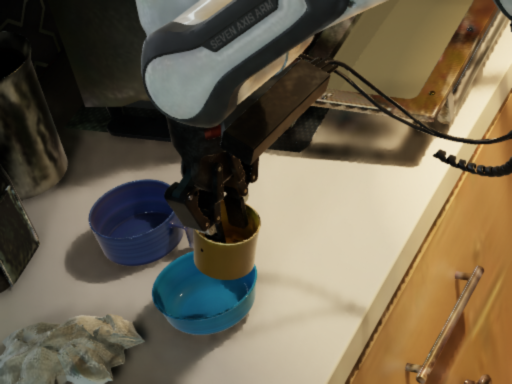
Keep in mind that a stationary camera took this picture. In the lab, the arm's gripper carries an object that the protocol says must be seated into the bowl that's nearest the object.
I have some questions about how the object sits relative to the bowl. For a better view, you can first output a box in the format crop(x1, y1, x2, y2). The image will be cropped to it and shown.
crop(90, 94, 380, 384)
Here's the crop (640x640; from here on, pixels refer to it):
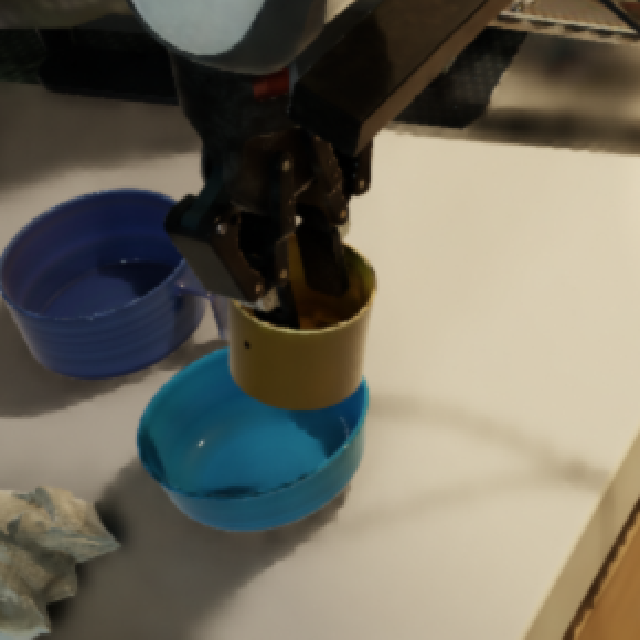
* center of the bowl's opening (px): (251, 415)
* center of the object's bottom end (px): (296, 365)
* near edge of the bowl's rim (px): (273, 487)
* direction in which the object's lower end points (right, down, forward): [-0.04, 0.75, 0.66]
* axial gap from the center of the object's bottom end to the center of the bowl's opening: 41.2 mm
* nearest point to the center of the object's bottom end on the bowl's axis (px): (231, 353)
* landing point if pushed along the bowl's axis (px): (315, 428)
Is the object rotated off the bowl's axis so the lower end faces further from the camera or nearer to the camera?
further
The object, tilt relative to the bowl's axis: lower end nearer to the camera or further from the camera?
further
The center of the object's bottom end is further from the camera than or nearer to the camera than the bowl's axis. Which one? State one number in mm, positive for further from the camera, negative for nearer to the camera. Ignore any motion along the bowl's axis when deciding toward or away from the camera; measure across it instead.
-24.3
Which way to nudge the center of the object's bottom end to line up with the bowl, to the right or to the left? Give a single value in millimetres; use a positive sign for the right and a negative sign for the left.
-28.1
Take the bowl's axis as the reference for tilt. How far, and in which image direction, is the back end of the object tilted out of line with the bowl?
14° to the right
